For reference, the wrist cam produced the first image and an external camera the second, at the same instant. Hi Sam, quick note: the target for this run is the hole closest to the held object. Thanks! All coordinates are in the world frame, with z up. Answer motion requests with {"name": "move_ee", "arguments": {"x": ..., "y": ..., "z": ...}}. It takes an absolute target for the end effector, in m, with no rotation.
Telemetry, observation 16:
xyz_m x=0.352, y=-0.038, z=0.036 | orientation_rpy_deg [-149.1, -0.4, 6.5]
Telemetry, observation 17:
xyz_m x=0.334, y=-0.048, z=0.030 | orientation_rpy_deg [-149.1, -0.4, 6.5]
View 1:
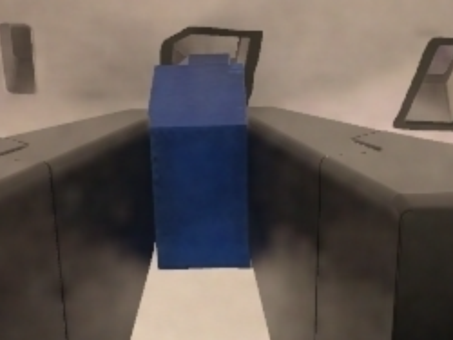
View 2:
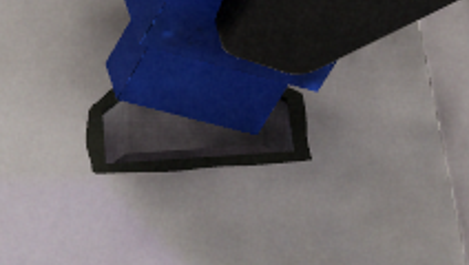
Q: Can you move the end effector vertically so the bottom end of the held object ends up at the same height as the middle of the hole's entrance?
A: {"name": "move_ee", "arguments": {"x": 0.334, "y": -0.048, "z": 0.026}}
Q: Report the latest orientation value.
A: [-149.1, -0.4, 6.5]
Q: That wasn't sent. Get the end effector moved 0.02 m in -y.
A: {"name": "move_ee", "arguments": {"x": 0.334, "y": -0.068, "z": 0.030}}
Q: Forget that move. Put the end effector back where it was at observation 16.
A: {"name": "move_ee", "arguments": {"x": 0.352, "y": -0.038, "z": 0.036}}
